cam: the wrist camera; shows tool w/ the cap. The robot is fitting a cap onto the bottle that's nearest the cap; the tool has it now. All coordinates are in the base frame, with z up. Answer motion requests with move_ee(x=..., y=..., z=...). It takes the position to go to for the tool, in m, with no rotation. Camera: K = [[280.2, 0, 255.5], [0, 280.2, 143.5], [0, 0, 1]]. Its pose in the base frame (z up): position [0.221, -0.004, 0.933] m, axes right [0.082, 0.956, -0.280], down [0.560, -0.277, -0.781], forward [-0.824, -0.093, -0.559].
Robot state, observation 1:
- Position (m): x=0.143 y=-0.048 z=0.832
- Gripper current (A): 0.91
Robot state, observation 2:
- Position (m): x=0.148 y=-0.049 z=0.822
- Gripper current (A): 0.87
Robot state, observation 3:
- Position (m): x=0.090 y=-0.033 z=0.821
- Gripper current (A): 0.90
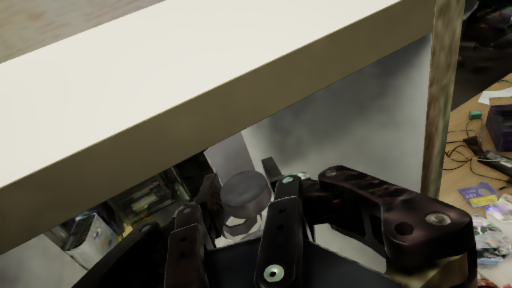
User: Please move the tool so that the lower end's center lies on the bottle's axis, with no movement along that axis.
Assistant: move_ee(x=0.094, y=-0.042, z=0.821)

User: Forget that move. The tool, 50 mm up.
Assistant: move_ee(x=0.090, y=-0.033, z=0.871)
